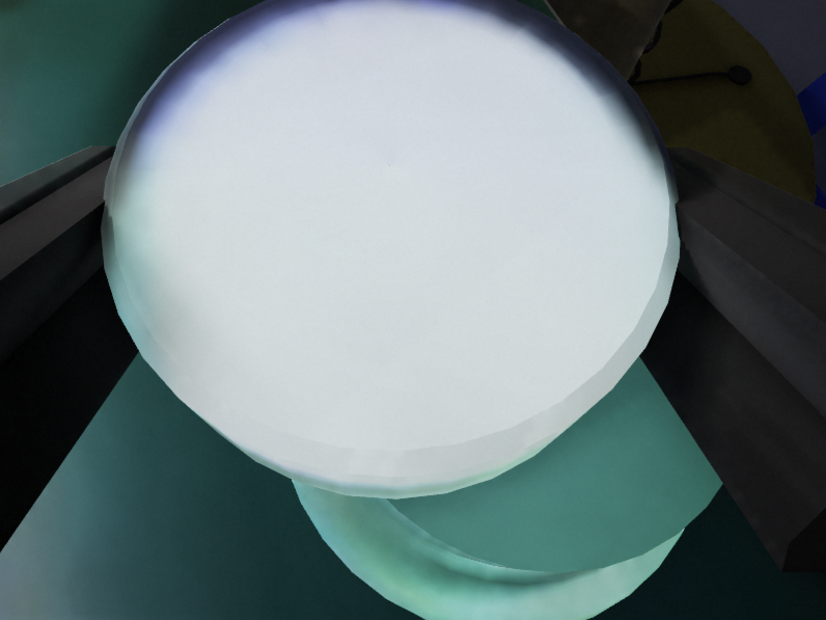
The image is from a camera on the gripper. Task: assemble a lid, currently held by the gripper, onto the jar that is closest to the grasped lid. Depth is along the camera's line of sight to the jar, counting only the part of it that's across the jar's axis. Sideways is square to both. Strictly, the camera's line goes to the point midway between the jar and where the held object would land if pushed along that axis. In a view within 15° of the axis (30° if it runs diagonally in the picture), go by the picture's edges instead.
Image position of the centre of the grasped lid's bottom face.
[389, 243]

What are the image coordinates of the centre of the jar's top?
[532, 329]

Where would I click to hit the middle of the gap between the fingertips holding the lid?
[388, 205]

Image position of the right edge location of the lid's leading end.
[626, 322]

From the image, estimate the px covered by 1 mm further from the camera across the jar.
6.7

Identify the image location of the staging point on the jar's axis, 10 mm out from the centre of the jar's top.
[549, 305]

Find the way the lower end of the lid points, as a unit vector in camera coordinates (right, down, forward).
[0.01, 0.48, 0.88]

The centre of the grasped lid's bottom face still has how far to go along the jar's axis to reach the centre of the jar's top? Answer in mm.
5.0 mm

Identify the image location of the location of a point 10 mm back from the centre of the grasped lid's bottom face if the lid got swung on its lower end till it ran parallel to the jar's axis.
[392, 211]

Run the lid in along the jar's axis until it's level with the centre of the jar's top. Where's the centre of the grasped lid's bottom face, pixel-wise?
[389, 257]

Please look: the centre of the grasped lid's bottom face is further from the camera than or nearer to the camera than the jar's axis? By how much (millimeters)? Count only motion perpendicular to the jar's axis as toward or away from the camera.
2.9 mm further

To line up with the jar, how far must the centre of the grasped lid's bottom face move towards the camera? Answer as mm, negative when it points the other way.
2.9
